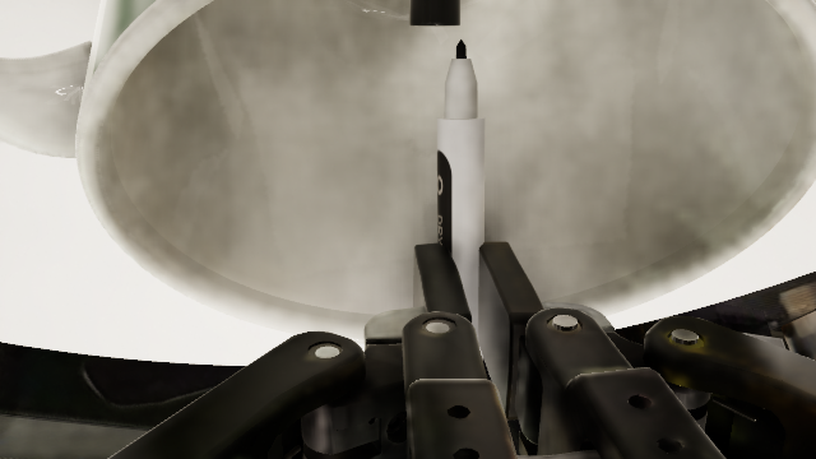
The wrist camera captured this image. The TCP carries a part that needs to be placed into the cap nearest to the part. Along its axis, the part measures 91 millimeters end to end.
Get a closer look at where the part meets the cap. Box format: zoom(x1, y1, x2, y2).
zoom(380, 0, 560, 180)
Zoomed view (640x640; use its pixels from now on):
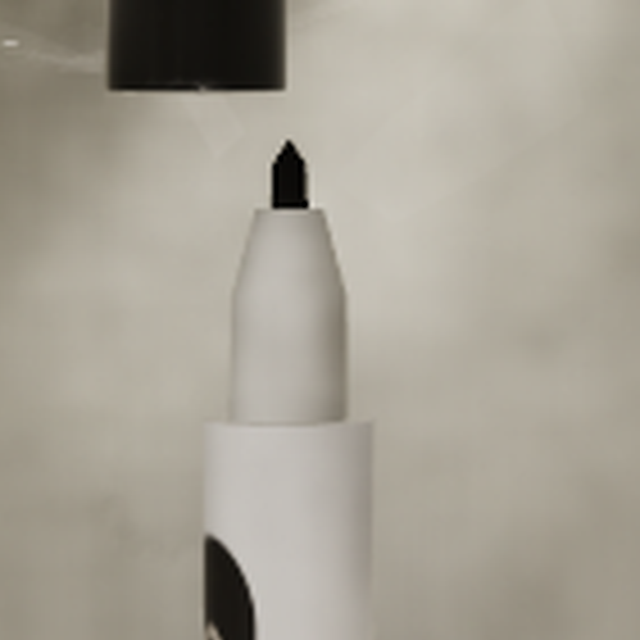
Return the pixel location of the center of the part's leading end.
[289, 137]
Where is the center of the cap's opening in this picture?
[196, 92]
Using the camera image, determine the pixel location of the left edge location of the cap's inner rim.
[129, 92]
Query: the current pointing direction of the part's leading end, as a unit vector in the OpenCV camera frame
[-0.01, -0.98, -0.22]
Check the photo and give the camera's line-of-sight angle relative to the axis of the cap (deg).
89 degrees
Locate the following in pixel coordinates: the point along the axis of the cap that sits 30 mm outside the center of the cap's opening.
[193, 621]
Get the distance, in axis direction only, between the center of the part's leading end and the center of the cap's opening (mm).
2 mm
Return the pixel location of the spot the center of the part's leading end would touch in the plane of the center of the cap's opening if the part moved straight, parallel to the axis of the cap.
[289, 92]
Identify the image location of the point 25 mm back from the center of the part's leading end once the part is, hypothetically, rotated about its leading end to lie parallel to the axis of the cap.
[283, 571]
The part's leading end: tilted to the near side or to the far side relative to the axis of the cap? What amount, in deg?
Far side, 1 degree
